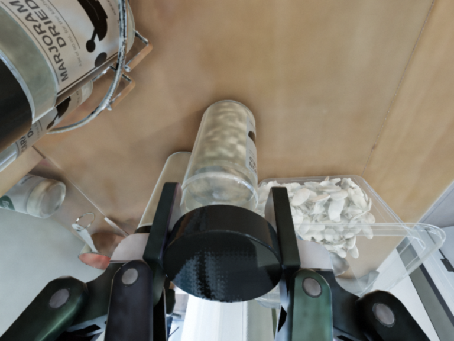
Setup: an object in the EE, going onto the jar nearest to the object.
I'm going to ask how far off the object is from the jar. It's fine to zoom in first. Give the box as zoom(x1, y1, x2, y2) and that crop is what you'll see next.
zoom(140, 120, 320, 300)
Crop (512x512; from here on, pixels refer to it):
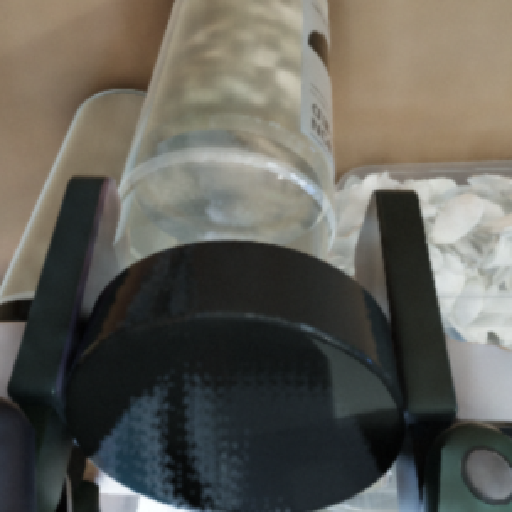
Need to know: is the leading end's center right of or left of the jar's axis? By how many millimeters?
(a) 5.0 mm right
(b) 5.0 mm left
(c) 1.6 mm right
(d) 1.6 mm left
a
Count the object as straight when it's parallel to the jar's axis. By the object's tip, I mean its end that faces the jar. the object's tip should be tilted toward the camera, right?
yes
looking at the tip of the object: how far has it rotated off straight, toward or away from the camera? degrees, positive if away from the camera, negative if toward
+13°
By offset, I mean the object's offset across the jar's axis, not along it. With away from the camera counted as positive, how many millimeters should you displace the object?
8.5 mm
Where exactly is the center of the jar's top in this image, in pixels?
(216, 286)
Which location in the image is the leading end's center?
(239, 353)
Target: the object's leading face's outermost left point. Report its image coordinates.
(88, 335)
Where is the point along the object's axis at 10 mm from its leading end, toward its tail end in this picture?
(233, 416)
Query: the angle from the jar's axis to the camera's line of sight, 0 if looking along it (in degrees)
59
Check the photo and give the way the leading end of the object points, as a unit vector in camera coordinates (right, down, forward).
[0.06, -0.53, 0.84]
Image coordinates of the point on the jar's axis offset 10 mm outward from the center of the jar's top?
(208, 339)
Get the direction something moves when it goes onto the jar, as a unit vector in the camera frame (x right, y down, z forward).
[0.09, -0.71, 0.70]
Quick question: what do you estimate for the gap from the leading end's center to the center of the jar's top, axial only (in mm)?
15.6
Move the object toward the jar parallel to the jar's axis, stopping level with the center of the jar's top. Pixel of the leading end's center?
(248, 263)
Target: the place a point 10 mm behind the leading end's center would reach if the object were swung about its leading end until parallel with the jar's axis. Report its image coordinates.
(232, 424)
